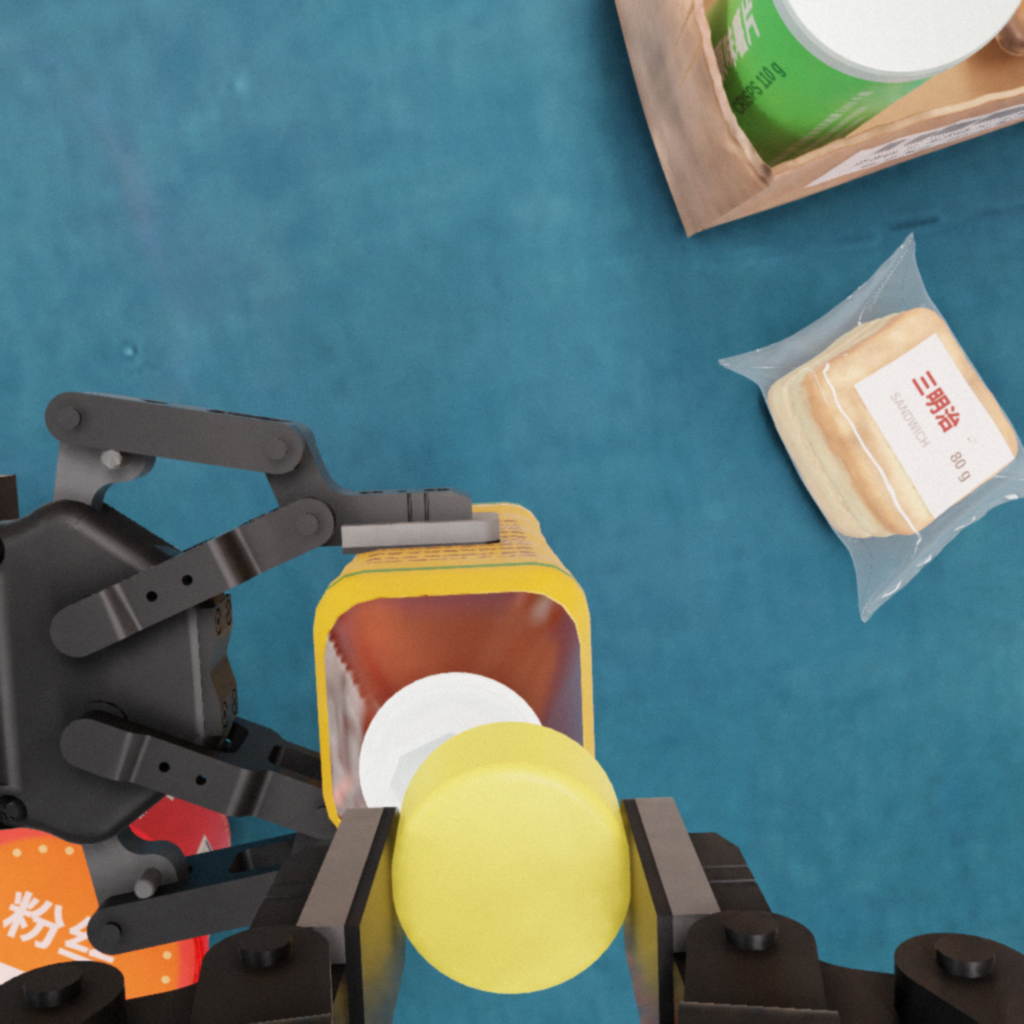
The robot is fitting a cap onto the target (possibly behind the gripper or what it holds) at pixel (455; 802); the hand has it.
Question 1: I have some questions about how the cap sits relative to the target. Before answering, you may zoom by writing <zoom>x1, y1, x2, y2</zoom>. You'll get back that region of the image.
<zoom>210, 564, 670, 1024</zoom>
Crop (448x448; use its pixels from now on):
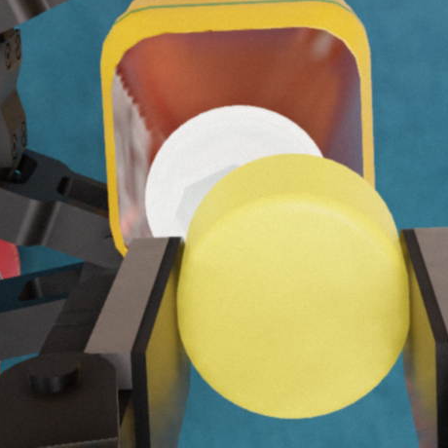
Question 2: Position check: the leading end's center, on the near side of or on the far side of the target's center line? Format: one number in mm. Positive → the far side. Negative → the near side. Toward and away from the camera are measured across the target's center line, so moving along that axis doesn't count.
-2.9
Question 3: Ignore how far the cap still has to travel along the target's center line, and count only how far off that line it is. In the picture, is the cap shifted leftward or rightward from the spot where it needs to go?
It's shifted rightward.
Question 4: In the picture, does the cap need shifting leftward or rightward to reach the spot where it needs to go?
It needs shifting leftward.
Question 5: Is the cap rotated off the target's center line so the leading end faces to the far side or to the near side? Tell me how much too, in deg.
Near side, 2°
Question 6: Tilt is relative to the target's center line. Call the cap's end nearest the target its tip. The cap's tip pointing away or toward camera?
toward
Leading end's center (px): (292, 257)
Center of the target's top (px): (238, 232)
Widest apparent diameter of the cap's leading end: 216 px
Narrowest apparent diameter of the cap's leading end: 205 px
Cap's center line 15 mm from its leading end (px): (294, 303)
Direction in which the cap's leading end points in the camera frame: [-0.02, -0.13, 0.99]
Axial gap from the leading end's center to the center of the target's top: 19.3 mm
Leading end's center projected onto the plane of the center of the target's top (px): (287, 212)
